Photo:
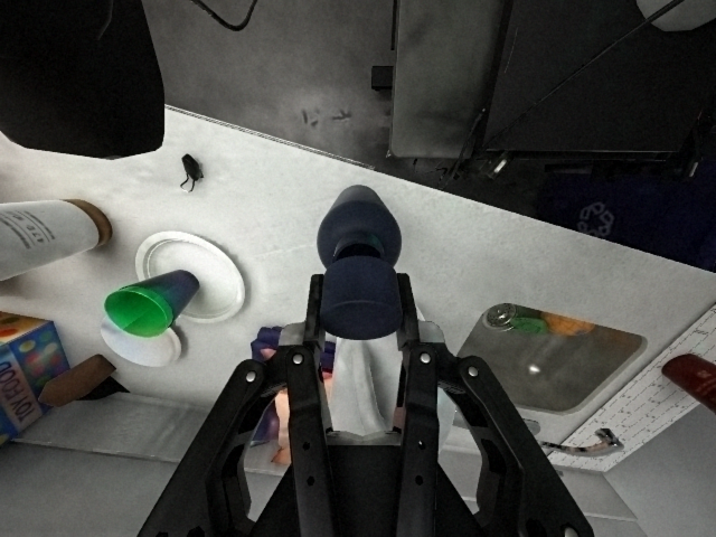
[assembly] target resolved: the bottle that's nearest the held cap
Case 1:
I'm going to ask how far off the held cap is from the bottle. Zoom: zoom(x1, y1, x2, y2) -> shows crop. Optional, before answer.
zoom(280, 190, 440, 350)
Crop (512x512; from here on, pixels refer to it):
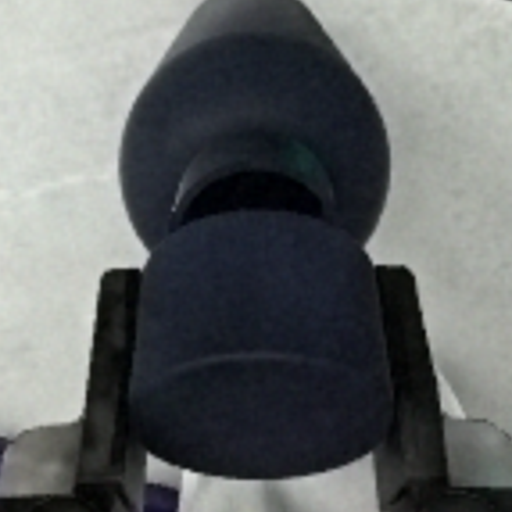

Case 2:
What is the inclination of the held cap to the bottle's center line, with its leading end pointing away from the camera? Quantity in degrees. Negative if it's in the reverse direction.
-25

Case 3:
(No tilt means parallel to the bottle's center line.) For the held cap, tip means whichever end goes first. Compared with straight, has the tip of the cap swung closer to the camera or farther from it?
closer

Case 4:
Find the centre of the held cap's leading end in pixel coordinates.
x=258, y=286

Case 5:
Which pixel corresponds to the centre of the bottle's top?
x=256, y=245

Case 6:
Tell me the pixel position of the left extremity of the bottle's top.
x=166, y=247

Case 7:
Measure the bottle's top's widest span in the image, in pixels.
179 px

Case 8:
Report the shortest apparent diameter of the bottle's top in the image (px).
161 px

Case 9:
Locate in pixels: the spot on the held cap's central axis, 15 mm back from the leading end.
x=259, y=357

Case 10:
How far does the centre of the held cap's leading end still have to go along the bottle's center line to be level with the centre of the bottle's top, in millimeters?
17.9 mm

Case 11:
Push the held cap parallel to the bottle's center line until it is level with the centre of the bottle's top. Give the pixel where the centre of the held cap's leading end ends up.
x=257, y=245

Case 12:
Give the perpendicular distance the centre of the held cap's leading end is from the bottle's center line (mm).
0.4 mm
